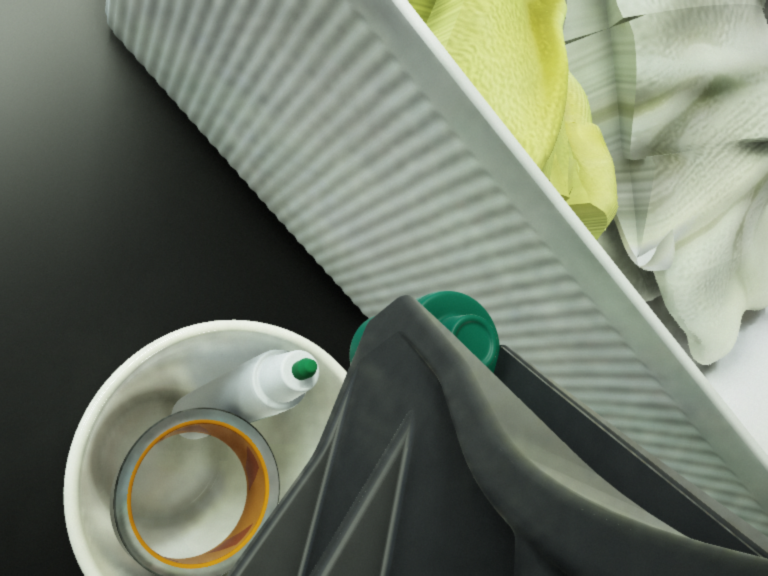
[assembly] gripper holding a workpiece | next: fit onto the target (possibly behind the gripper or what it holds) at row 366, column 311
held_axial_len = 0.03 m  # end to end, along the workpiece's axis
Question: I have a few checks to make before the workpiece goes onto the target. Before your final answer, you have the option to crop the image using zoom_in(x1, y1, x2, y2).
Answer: zoom_in(290, 290, 500, 500)
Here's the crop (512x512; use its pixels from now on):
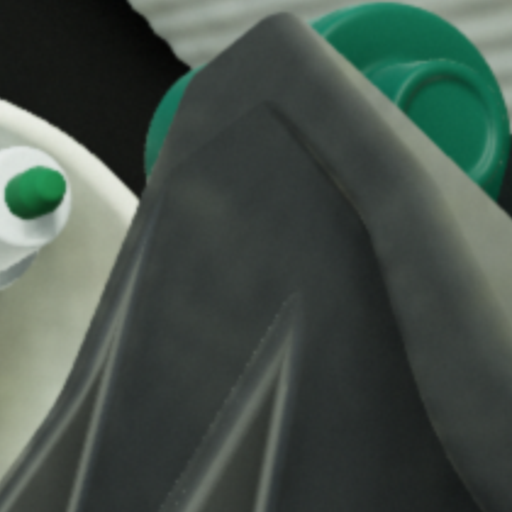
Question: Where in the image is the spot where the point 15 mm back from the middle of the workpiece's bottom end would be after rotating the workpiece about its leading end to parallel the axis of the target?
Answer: (333,146)
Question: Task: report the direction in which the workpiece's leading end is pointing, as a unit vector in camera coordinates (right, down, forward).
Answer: [-0.46, 0.18, 0.87]
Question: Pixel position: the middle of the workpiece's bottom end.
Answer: (237,162)
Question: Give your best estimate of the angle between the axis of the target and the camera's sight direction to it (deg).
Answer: 22
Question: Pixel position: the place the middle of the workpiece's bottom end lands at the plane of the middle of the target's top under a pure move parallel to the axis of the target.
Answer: (38,196)
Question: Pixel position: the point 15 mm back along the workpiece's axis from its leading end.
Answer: (331,143)
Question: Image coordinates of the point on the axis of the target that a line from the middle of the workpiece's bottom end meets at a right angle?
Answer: (253,150)
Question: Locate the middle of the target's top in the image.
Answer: (52,186)
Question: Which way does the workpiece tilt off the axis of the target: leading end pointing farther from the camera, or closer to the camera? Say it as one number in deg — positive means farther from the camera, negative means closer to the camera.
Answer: 0
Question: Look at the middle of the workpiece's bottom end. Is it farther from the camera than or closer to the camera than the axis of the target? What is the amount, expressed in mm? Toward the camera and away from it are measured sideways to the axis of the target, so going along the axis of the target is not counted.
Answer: 2 mm closer
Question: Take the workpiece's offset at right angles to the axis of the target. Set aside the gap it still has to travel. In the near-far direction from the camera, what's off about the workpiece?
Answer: It's too near the camera.
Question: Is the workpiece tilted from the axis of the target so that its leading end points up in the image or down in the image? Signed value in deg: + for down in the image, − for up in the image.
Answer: 1
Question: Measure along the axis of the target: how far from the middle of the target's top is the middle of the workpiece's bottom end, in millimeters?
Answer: 43 mm
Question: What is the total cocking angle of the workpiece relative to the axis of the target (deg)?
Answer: 1
